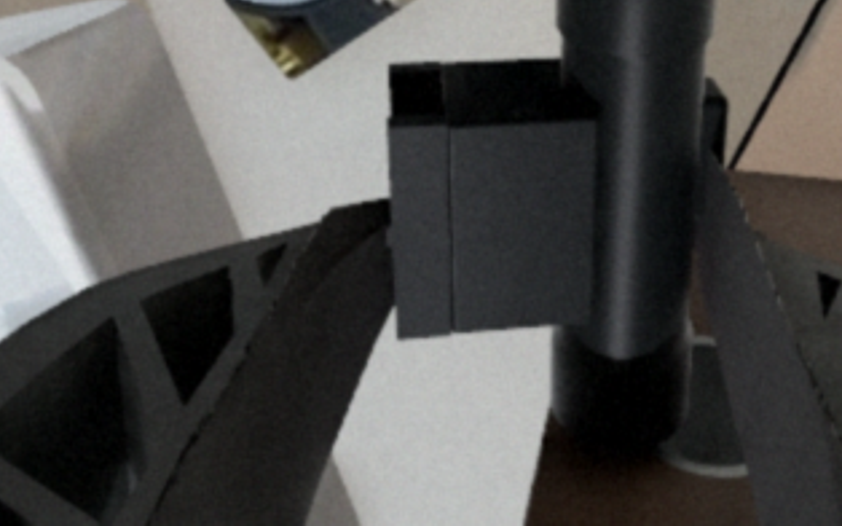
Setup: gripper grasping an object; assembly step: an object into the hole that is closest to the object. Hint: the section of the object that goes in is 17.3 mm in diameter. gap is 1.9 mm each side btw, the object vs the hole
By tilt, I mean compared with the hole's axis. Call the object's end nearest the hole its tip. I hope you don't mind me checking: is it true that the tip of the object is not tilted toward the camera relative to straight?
No

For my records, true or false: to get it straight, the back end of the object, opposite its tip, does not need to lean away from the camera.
True

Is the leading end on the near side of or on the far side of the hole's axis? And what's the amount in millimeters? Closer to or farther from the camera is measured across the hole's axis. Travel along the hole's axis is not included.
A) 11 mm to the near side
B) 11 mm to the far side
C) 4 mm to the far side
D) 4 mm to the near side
D

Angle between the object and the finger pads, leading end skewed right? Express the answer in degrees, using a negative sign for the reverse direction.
1

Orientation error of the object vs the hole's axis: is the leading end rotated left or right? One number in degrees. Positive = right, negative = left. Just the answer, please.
0

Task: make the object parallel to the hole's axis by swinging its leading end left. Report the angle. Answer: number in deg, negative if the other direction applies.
0

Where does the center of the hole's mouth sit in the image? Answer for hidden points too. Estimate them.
x=710, y=400

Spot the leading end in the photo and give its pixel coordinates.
x=618, y=405

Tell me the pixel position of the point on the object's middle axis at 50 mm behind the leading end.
x=634, y=40

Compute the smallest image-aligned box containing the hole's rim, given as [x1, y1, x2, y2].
[628, 343, 793, 466]

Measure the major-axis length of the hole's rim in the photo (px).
168 px

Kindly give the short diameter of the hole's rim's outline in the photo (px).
119 px

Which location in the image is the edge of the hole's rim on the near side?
x=708, y=465

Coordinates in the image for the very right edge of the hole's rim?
x=793, y=411

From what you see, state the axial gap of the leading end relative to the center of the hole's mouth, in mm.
1 mm

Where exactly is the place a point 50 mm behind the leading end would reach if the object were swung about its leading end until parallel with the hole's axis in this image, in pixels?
x=636, y=47

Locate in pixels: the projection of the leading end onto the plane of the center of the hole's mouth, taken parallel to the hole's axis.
x=618, y=413

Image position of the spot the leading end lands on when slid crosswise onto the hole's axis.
x=710, y=392

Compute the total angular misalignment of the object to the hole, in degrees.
2°
